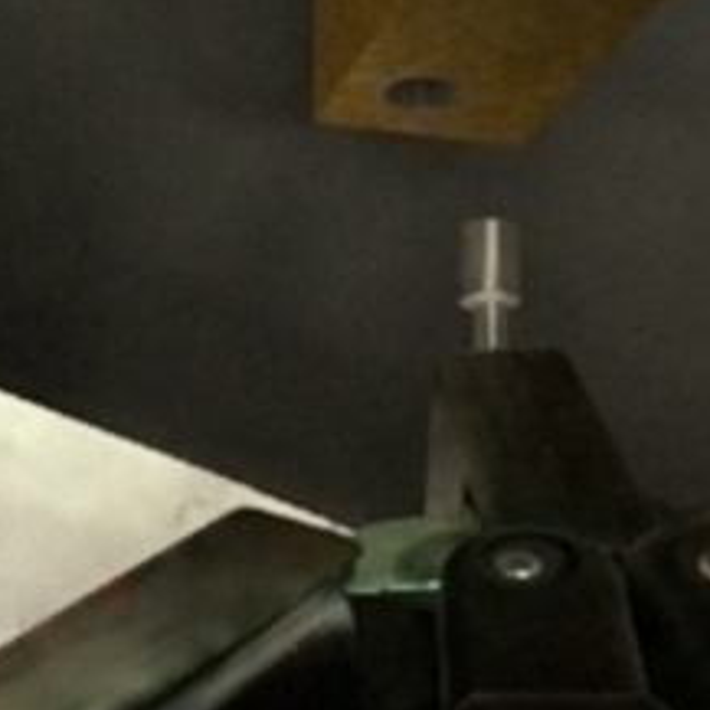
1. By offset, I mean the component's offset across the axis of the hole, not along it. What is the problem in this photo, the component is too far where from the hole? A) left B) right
B
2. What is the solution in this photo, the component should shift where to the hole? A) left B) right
A
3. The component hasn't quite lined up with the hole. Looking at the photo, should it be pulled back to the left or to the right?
It should be pulled back to the left.
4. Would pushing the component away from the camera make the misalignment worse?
Yes
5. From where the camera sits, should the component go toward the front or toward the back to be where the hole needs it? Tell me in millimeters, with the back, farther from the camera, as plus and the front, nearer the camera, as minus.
-2.3 mm
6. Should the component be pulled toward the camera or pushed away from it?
pulled
